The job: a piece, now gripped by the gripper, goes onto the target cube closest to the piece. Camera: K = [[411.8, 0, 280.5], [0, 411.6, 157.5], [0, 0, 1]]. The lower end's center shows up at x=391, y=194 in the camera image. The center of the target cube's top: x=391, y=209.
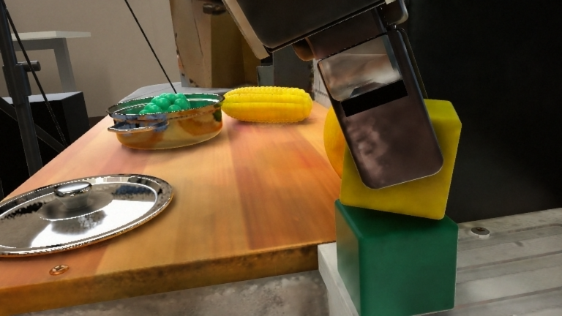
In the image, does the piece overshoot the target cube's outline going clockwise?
Yes.
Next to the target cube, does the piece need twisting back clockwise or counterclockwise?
counterclockwise
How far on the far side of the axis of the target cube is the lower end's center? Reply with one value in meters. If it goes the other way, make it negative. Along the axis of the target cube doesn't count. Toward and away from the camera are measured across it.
+0.005
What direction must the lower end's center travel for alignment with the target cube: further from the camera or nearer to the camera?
nearer
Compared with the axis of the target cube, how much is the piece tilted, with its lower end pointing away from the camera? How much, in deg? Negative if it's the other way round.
+1
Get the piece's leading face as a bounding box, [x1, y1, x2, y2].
[337, 172, 443, 222]
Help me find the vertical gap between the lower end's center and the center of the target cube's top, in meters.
0.003 m
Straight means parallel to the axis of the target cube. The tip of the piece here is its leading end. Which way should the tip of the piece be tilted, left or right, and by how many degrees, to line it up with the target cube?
Right, 6 degrees
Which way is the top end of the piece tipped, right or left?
It's tipped right.
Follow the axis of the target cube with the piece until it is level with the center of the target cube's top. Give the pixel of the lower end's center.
x=391, y=202
